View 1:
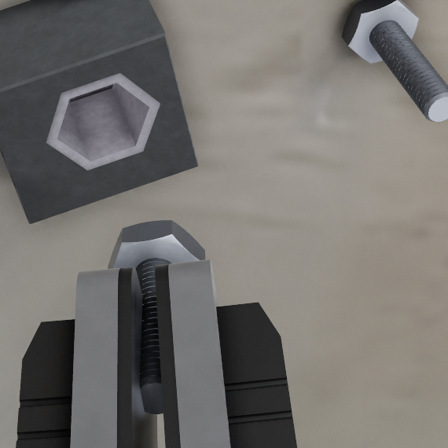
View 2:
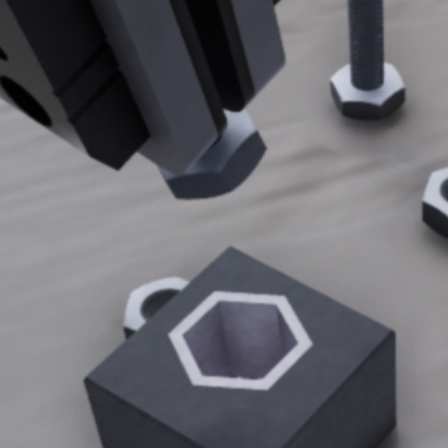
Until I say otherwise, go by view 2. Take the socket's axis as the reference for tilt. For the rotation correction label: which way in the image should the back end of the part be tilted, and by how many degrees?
Right, 16.5°
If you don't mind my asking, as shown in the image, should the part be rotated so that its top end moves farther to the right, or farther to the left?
Its top end should move 16.5° farther to the right.
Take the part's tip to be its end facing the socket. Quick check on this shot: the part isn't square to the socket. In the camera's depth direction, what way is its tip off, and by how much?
Away from the camera, 2.6°
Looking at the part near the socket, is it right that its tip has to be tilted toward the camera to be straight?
Yes
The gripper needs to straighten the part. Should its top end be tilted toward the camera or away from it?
away
